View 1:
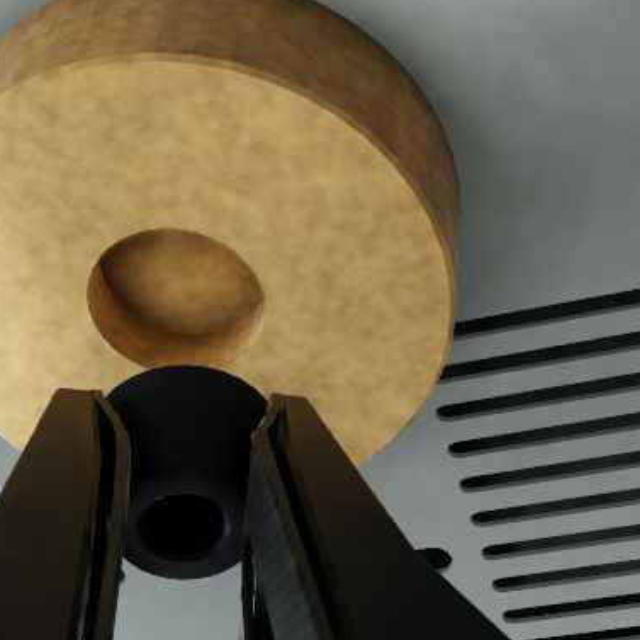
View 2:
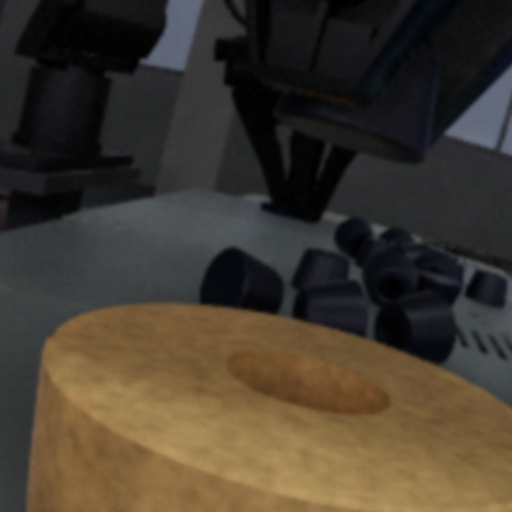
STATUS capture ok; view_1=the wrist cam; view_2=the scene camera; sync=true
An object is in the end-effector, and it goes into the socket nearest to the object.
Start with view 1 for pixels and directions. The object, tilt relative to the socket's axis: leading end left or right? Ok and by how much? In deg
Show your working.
Leading end at [185, 436]
10 mm back along its center line: [183, 508]
If it were straight, that would be at [170, 506]
The difference has a component of 13.4 px right
At about 10.89 px/mm, that's 13.4 / 10.89 = 1.2 mm
Its tail end leans asin(1.2 / 10) = 7° that way, so its leading end points left
Answer: Left, 7 deg

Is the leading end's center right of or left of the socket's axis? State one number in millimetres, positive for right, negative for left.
4.0

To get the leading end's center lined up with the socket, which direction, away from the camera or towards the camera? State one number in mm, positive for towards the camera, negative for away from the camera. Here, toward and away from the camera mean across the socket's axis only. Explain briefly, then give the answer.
View 1: leading end at [185, 436], socket at [175, 303]
View 2: leading end at [348, 140], socket at [308, 380]
Let g be the gap along the axis, d the offset away from view 1's camera, and s the offset to the right in view 1
s ≈ 4.0 mm
In view 1 it looks 12.1 mm out along the axis: 0.6 g + 0.8 d - 0.01 s = 12.1
In view 2 it looks 28.2 mm out along the axis: 0.96 g - 0.15 d + 0.25 s = 28.2
Solving: g = 27.5 mm, d = -5.4 mm
Answer: -5.4

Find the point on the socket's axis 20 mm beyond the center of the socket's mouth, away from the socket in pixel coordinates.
[147, 421]

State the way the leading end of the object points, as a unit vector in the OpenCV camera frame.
[0.03, -0.65, 0.76]

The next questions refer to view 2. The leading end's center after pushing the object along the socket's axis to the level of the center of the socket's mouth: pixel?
[289, 360]

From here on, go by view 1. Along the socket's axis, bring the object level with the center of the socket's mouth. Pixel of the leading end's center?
[220, 270]
